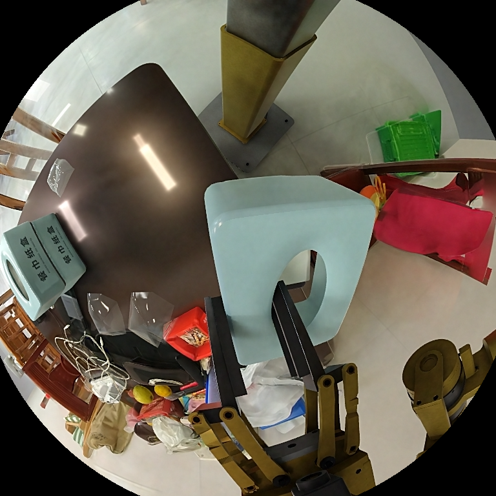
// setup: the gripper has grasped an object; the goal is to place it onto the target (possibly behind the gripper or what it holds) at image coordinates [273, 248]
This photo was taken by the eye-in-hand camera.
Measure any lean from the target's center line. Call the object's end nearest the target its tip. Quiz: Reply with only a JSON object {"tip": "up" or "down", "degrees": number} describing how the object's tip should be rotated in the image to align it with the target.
{"tip": "down", "degrees": 10}
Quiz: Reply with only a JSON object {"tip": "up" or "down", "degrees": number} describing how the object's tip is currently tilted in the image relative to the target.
{"tip": "up", "degrees": 10}
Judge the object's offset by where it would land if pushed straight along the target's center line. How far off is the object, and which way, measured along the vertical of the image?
2.9 mm toward the bottom
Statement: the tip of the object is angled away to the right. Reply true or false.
false
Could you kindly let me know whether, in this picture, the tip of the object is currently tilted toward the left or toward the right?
The tip is tilted toward the left.
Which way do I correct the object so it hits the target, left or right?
right
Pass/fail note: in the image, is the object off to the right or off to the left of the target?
Off to the left
